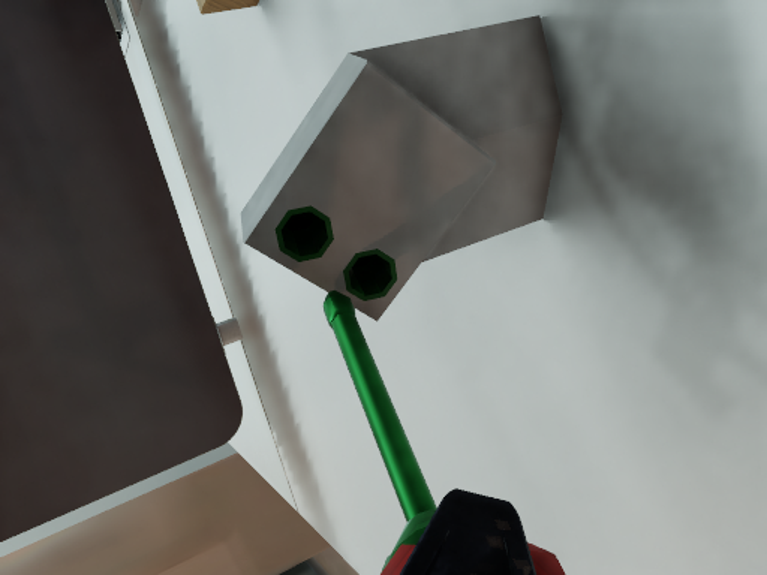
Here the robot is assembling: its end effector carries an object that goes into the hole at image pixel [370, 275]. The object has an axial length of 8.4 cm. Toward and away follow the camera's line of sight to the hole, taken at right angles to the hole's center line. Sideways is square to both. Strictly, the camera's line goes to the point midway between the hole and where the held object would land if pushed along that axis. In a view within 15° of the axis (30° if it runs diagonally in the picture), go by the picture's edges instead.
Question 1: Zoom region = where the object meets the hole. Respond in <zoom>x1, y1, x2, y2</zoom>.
<zoom>210, 180, 440, 410</zoom>
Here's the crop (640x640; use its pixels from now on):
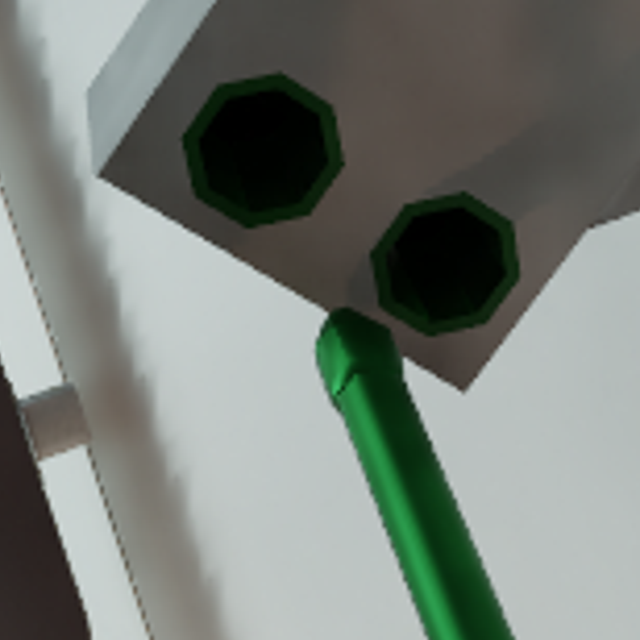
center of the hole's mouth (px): x=446, y=265
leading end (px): x=340, y=317
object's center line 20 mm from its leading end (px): x=416, y=505
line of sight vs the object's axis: 46°
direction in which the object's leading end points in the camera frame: [-0.32, -0.66, 0.68]
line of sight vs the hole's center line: 24°
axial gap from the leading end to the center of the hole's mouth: 2 mm
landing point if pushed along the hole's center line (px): x=337, y=308

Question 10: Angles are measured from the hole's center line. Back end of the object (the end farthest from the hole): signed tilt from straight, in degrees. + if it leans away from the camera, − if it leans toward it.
22°

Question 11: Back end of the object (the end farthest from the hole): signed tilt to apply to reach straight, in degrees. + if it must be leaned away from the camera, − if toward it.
-22°
